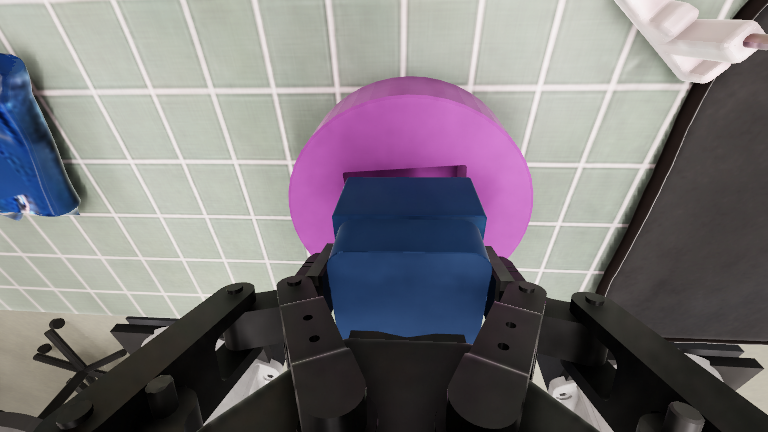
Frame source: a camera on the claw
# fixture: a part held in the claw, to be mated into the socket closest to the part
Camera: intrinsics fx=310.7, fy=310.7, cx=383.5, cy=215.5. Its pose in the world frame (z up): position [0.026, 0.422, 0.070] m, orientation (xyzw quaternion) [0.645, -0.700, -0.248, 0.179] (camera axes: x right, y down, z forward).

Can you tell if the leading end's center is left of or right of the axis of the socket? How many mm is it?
0.4 mm right

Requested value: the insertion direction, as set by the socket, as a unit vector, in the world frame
[0.00, 0.00, -1.00]

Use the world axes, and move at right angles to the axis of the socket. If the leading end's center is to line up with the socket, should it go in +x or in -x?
-x

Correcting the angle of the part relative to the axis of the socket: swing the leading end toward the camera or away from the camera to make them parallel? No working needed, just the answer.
Toward

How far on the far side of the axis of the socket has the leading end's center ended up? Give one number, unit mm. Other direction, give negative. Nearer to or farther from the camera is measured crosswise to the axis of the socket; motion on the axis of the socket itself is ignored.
-2.3

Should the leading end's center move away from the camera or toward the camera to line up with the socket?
Away

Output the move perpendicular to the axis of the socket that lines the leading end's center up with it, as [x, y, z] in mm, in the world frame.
[-2.2, 0.6, 0.0]

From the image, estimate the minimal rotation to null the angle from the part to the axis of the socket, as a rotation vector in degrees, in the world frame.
[-1, -4, 0]

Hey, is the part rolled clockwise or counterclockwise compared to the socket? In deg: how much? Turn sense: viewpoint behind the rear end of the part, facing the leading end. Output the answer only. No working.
4° clockwise

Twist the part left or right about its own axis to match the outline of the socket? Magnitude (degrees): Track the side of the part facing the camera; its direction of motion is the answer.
4° left

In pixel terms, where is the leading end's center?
(407, 228)

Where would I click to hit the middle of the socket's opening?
(406, 219)

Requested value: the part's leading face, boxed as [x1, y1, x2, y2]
[346, 177, 471, 272]

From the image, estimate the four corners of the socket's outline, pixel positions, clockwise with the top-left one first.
(342, 172), (467, 164), (462, 258), (360, 261)

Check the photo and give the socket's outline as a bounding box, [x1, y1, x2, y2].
[342, 164, 467, 261]

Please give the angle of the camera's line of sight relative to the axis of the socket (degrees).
36

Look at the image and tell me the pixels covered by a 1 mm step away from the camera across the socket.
1.4

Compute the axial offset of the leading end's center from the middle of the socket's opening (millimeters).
12.3

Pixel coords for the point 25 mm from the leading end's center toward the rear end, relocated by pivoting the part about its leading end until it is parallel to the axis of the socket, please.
(407, 259)

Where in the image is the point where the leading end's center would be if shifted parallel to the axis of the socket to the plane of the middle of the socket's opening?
(407, 216)

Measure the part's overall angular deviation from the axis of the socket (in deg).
4
